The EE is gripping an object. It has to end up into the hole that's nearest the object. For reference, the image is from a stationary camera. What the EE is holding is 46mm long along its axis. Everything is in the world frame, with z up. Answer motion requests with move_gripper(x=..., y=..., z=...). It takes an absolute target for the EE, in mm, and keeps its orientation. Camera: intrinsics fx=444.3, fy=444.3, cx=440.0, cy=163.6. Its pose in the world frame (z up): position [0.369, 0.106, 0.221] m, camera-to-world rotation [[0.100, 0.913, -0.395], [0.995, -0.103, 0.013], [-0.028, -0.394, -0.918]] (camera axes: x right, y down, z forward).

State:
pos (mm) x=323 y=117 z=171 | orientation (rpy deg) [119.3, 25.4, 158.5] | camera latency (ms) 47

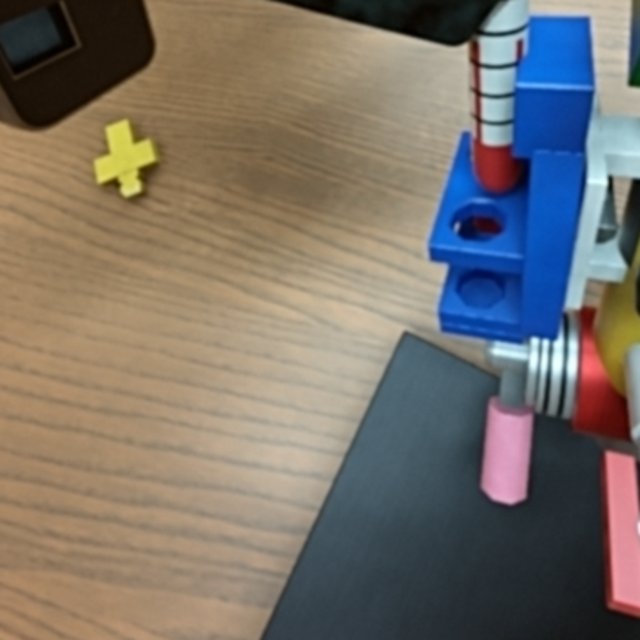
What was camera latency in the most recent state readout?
47 ms
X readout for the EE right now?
323 mm
